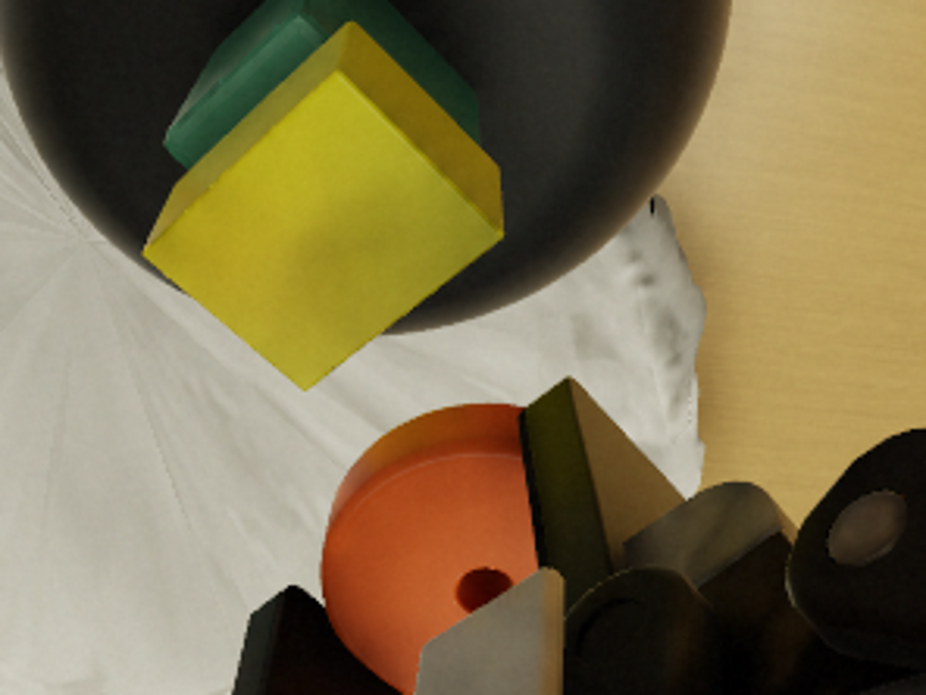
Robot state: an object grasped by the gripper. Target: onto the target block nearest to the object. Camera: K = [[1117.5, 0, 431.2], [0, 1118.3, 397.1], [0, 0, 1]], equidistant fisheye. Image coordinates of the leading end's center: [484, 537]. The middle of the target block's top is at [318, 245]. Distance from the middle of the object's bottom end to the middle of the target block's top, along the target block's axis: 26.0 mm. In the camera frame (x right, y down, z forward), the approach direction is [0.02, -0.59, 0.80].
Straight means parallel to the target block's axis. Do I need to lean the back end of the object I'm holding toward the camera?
No.
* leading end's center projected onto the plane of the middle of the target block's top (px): [481, 402]
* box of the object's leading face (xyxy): [329, 398, 638, 657]
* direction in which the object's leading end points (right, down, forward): [0.03, -0.44, 0.90]
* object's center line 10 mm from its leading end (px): [485, 587]
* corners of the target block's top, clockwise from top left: [137, 255], [336, 67], [508, 237], [304, 396]

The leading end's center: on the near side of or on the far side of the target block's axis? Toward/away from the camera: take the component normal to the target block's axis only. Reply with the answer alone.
far side

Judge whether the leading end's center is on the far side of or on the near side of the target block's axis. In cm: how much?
far side, 2.20 cm

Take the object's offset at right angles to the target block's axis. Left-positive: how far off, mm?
-22.3 mm

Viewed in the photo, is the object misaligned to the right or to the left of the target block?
Right
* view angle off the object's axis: 33°
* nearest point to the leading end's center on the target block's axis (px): [291, 366]
